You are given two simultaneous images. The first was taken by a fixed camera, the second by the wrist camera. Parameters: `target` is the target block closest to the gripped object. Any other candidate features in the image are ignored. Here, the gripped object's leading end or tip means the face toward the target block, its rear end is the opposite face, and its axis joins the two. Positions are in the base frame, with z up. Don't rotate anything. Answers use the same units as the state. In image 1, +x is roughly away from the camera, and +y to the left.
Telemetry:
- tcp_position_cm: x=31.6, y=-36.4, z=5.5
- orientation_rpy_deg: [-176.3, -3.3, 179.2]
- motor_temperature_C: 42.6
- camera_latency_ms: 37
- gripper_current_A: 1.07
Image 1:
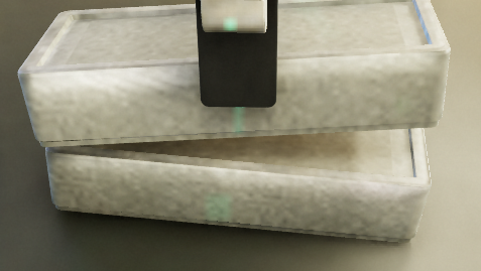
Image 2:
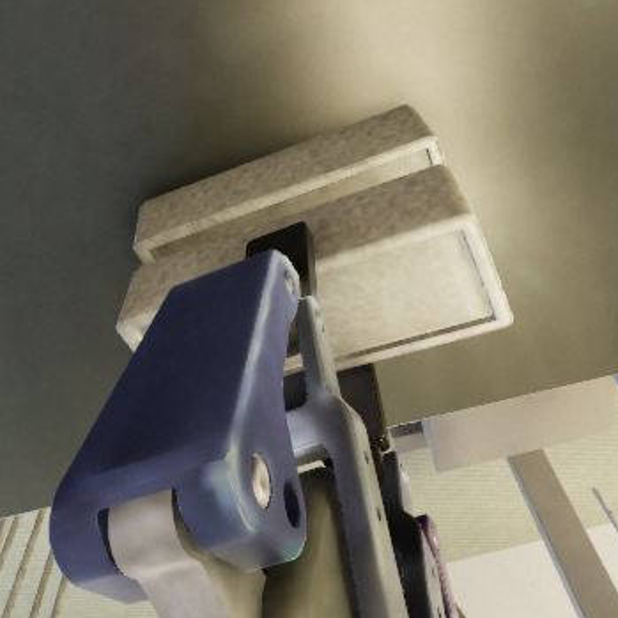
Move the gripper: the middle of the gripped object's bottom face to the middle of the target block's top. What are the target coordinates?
x=31.9, y=-36.5, z=4.4
